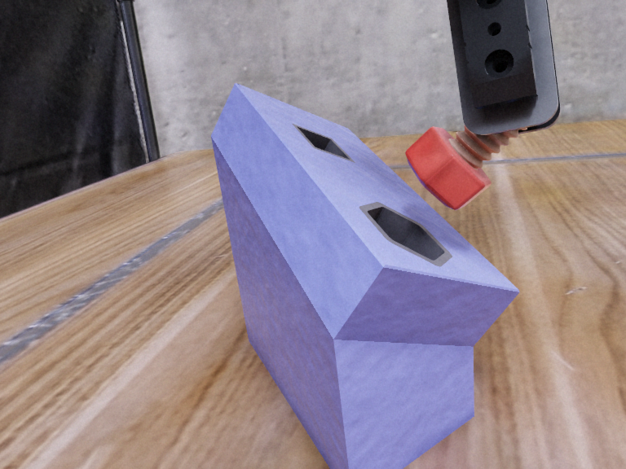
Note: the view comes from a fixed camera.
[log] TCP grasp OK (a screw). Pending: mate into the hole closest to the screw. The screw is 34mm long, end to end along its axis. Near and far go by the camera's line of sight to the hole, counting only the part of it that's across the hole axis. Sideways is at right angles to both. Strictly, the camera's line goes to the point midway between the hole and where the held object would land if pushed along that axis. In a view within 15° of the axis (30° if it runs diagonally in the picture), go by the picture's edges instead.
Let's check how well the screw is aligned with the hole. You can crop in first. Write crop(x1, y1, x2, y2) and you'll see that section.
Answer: crop(300, 60, 550, 310)
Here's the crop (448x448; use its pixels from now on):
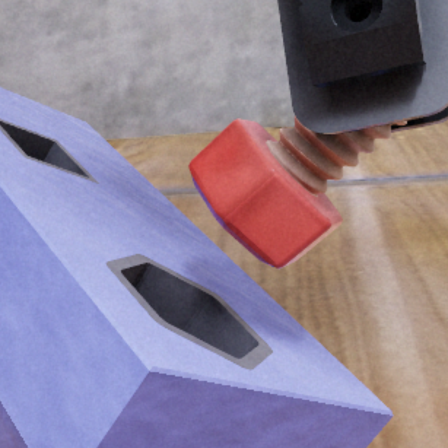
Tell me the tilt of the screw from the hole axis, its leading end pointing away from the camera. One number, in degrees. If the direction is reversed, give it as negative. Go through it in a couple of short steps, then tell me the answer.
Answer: If it were straight, the screw would be seen about 79° from end-on
It's seen about 77° from end-on
Its rear end leans 79 - 77 = 2° closer to the camera, so its leading end points farther from the camera
=> 2
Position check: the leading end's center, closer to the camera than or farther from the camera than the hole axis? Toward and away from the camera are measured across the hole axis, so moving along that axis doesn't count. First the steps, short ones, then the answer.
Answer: Leading end at [235, 220], hole at [190, 307]
Gap along the axis ≈ 14.1 mm
Pushed straight in, it lands at [188, 288]
Its miss has a component of 14.4 px farther from the camera
Scale that way ≈ 1.7 px/mm
Offset = 14.4 / 1.7 = 8.5 mm
=> farther
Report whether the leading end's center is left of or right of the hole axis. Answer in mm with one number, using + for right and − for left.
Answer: -2.1
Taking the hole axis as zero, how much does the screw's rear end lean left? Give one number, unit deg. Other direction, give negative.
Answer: -14
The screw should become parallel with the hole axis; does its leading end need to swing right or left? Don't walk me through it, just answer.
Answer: right
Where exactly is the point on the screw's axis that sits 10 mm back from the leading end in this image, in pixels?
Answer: [282, 178]
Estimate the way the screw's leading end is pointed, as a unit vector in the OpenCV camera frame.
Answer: [-0.65, 0.62, 0.45]
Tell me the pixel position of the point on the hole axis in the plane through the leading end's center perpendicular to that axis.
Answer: [240, 235]
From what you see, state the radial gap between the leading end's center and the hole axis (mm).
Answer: 8.8
